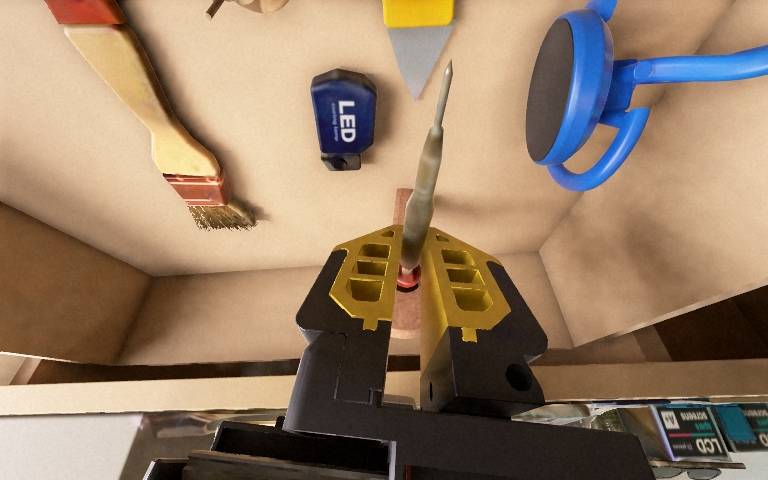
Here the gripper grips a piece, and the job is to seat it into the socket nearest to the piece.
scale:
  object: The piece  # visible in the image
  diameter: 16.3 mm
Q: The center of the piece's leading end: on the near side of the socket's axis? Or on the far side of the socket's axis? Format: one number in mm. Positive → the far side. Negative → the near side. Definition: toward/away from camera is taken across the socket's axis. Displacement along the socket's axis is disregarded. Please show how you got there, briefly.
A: Leading end at (406, 274), socket at (405, 277)
Gap along the axis ≈ 4.5 mm
Pushed straight in, it lands at (405, 277)
Its miss has a component of 0.5 px to the near side
Scale that way ≈ 1.5 px/mm
Offset = 0.5 / 1.5 = 0.3 mm
So: -0.3

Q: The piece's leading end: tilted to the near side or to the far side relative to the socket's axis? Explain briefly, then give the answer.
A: If it were straight, the piece would be seen about 25° from end-on
It's seen about 21° from end-on
Its tail end leans 25 - 21 = 4° to the near side, so its leading end points to the far side
So: Far side
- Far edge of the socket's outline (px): (407, 262)
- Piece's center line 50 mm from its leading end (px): (414, 233)
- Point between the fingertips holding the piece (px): (412, 233)
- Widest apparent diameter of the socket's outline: 33 px
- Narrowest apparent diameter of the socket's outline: 30 px
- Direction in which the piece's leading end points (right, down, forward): [0.00, 0.47, 0.88]
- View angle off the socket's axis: 25 degrees
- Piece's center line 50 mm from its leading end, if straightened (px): (415, 226)
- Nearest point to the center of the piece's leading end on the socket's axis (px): (405, 274)
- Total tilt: 4 degrees
